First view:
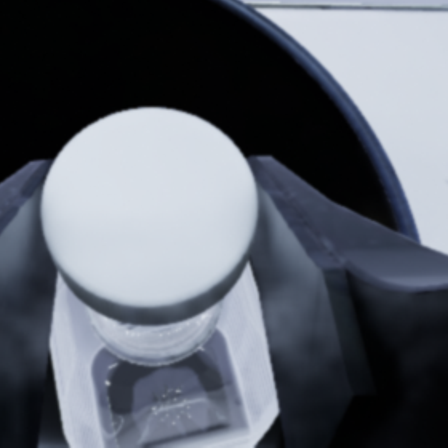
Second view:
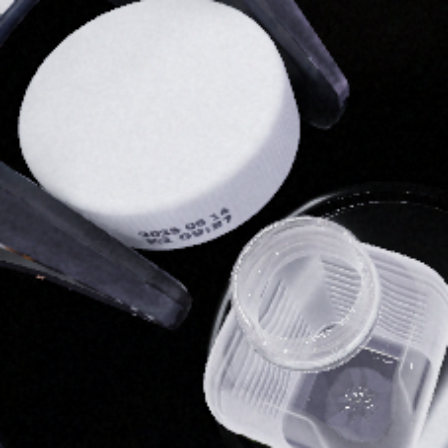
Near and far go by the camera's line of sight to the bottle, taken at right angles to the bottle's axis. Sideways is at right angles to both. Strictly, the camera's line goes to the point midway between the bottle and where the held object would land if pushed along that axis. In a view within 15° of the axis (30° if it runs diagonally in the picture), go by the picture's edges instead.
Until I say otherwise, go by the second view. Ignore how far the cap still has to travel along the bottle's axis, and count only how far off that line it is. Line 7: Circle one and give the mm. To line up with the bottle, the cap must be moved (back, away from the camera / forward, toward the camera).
Forward, toward the camera, 7.4 mm
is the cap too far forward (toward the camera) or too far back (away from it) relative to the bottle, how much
too far back, 7.4 mm
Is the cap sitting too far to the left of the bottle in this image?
Yes
